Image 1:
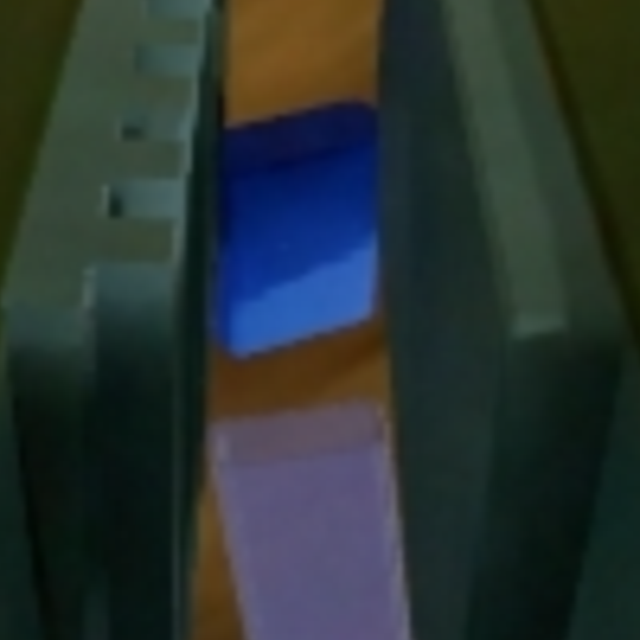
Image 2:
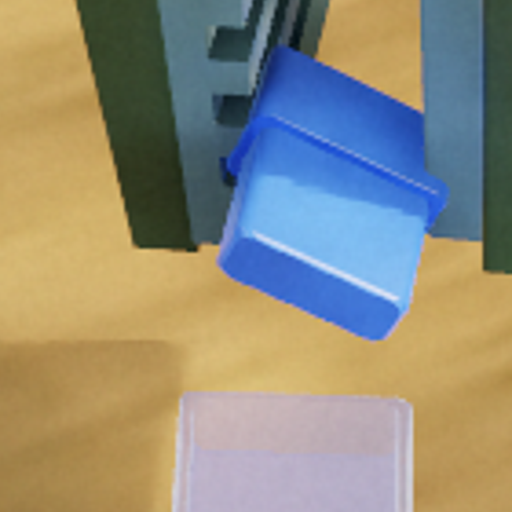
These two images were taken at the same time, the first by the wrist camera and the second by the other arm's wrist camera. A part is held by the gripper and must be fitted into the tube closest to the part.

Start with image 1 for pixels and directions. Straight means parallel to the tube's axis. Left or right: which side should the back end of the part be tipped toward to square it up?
Left
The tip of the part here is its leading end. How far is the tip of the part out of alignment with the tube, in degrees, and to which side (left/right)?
8 degrees, left
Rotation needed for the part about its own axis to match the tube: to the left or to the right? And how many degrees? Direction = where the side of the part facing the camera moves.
left, 23 degrees
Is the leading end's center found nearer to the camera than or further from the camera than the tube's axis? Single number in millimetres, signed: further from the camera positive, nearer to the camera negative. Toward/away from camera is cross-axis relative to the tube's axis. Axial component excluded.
-0.1
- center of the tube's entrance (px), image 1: (297, 434)
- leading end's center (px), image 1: (290, 323)
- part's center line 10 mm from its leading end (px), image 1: (296, 175)
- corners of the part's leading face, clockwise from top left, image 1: (202, 327), (346, 286), (376, 318), (229, 362)
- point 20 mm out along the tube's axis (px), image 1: (255, 158)
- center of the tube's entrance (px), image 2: (295, 427)
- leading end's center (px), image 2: (311, 290)
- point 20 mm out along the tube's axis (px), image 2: (304, 129)
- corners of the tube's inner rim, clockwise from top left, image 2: (192, 396), (400, 403), (395, 457), (193, 450)
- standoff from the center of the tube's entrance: 8.7 mm
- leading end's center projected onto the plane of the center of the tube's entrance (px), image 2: (307, 426)
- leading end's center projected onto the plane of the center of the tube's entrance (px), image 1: (306, 433)
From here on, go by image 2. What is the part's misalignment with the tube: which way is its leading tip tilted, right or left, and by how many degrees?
Left, 8 degrees
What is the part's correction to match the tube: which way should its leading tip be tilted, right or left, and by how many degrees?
Right, 8 degrees
